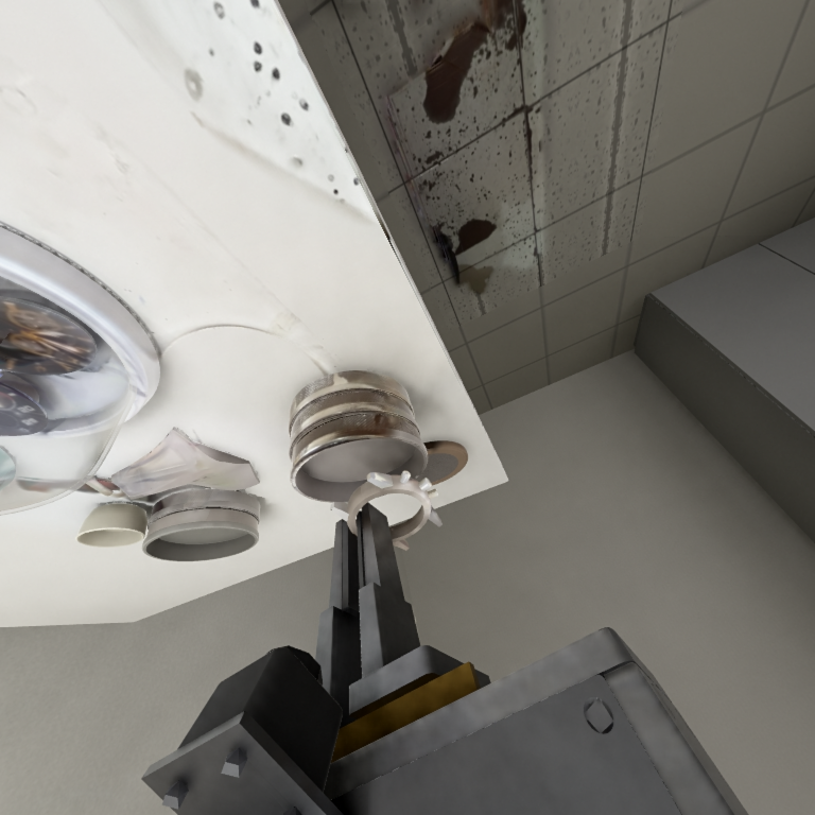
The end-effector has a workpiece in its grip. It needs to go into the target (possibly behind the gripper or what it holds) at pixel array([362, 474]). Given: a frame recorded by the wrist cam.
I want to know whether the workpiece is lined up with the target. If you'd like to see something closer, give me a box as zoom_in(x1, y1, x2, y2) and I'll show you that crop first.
zoom_in(260, 330, 570, 640)
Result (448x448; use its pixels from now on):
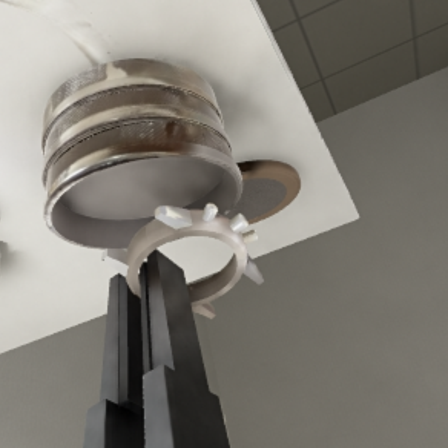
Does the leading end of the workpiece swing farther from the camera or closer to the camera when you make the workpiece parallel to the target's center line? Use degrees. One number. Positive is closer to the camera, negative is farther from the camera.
+20
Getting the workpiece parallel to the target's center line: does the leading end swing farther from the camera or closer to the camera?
closer
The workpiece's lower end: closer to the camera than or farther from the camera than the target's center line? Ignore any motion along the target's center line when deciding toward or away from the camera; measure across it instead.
farther
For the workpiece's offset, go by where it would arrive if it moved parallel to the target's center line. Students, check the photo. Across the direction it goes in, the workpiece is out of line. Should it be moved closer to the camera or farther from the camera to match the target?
Closer
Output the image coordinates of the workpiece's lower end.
[184, 250]
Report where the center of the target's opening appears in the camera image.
[148, 208]
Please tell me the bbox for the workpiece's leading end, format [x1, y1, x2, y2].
[125, 207, 241, 288]
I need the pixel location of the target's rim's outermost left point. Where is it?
[53, 227]
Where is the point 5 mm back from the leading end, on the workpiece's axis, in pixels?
[187, 262]
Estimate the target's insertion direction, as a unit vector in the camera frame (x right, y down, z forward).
[-0.22, -0.78, 0.59]
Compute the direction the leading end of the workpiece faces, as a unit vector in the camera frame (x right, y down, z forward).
[-0.19, -0.53, 0.83]
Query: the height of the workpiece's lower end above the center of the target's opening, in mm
15.7 mm
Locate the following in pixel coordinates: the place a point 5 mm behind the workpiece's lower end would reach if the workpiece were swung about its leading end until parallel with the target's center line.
[187, 264]
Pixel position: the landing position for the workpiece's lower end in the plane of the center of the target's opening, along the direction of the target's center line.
[176, 208]
